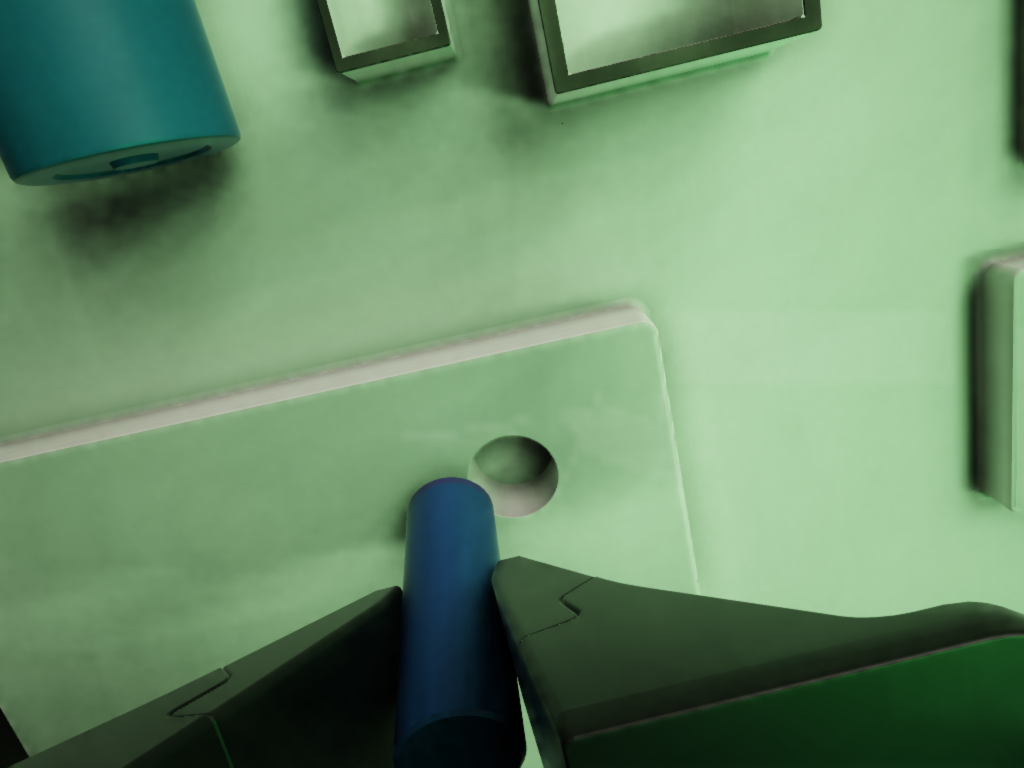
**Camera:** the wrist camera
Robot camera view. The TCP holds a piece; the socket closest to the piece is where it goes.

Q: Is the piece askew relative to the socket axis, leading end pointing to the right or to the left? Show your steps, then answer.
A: Leading end at (450, 512)
30 mm back along its center line: (454, 634)
If it were straight, that would be at (432, 615)
The difference has a component of 23.5 px to the right
At about 6.89 px/mm, that's 23.5 / 6.89 = 3.4 mm
Its rear end leans asin(3.4 / 30) = 7° that way, so its leading end points to the left
Answer: Left

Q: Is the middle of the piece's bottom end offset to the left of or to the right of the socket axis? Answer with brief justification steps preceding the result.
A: Leading end at (450, 512), socket at (512, 477)
Gap along the axis ≈ 2.2 mm
Pushed straight in, it lands at (451, 506)
Its miss has a component of 58.6 px to the left
Scale that way ≈ 5.3 px/mm
Offset = 58.6 / 5.3 = 11.1 mm
Answer: Left

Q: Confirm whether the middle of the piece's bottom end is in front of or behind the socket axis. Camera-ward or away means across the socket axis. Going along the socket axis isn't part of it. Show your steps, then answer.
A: Leading end at (450, 512), socket at (512, 477)
Gap along the axis ≈ 2.2 mm
Pushed straight in, it lands at (451, 506)
Its miss has a component of 33.6 px away from the viewer
Scale that way ≈ 4.75 px/mm
Offset = 33.6 / 4.75 = 7.1 mm
Answer: Behind

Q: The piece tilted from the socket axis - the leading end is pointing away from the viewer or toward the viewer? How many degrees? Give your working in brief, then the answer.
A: If it were straight, the piece would be seen about 30° from end-on
It's seen about 36° from end-on
Its rear end leans 36 - 30 = 6° away from the viewer, so its leading end points toward the viewer
Answer: Toward, 6 degrees
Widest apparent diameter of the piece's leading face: 86 px
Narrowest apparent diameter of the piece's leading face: 70 px
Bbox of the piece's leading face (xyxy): [407, 475, 493, 546]
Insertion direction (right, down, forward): [0.00, -0.31, 0.95]
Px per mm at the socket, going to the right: 5.3
